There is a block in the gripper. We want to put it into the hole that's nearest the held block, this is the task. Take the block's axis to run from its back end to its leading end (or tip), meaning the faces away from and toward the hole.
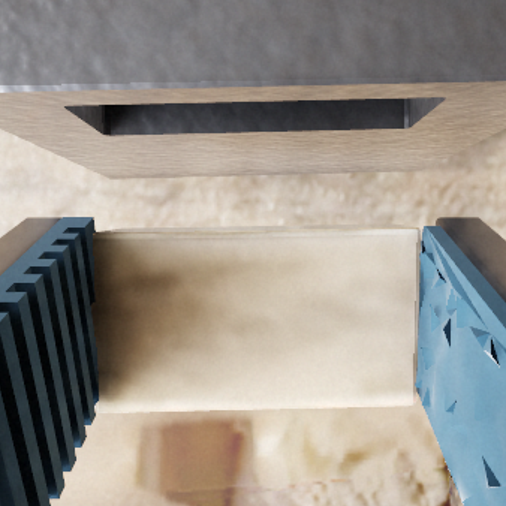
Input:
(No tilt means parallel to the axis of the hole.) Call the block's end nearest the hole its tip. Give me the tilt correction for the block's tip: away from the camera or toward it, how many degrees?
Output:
Away from the camera, 5°

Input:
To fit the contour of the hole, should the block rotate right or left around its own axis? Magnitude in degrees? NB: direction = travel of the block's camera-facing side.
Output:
2° right

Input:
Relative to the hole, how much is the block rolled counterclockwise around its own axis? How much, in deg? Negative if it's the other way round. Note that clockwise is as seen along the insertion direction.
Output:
+2

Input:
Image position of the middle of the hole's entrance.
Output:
[257, 118]

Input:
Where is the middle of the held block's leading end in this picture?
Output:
[256, 226]

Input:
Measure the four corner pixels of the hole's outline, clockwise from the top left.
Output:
[61, 105], [448, 97], [410, 128], [104, 135]

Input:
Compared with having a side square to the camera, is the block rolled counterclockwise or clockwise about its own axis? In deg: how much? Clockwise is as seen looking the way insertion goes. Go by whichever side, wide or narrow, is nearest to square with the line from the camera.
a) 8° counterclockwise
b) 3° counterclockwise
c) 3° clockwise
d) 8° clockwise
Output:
b

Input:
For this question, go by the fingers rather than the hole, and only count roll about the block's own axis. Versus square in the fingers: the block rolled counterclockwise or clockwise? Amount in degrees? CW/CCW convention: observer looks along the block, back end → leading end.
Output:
1° counterclockwise

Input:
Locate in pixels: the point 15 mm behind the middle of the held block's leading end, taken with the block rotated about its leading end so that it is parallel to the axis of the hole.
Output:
[259, 331]

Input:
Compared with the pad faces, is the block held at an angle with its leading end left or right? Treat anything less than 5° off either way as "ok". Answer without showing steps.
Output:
ok

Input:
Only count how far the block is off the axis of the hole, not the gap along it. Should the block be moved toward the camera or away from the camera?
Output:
toward the camera

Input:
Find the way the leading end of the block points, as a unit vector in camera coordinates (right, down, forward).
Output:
[-0.02, -0.99, -0.12]

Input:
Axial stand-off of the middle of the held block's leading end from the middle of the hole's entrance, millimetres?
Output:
15 mm

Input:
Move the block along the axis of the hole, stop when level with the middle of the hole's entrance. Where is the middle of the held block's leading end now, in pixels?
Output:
[252, 123]

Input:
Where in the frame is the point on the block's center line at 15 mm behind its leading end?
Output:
[258, 329]
